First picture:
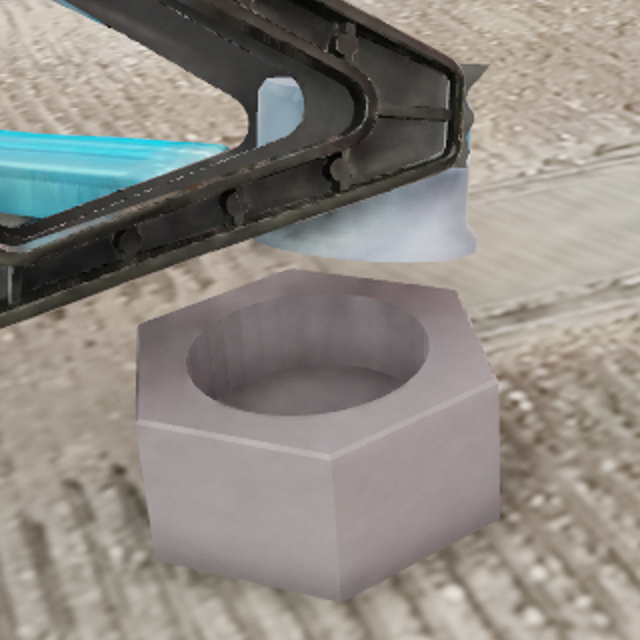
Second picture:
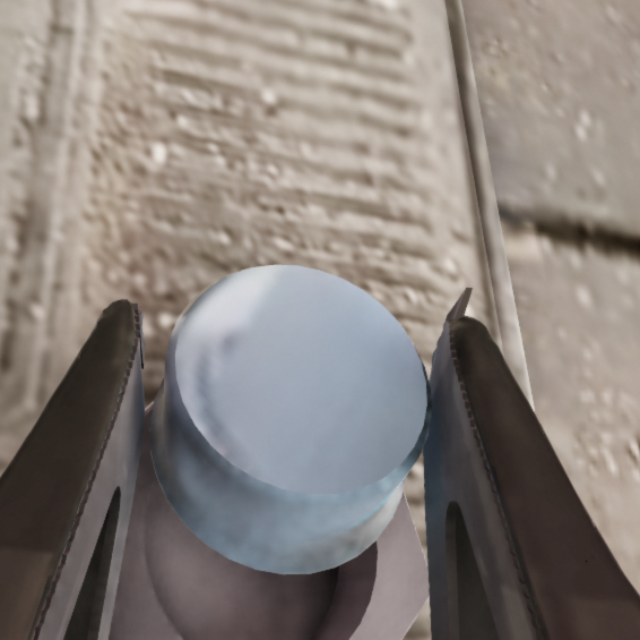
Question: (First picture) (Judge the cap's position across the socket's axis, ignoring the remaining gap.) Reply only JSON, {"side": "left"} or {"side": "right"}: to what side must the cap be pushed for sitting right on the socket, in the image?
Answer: {"side": "left"}
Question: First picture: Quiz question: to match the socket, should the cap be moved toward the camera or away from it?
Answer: Toward it
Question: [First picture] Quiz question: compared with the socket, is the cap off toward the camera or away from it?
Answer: Away from it
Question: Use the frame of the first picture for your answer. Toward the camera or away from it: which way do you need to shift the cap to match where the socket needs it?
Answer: Toward
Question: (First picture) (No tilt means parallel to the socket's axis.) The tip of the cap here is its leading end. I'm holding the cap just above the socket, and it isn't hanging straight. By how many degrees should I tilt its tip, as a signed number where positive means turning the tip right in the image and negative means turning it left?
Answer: 8.1°
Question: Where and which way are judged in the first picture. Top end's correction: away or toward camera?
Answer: toward
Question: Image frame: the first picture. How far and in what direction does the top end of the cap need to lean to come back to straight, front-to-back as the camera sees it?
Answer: 14.3° toward the camera
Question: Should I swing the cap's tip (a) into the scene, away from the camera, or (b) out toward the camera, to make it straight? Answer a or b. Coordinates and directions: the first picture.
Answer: a
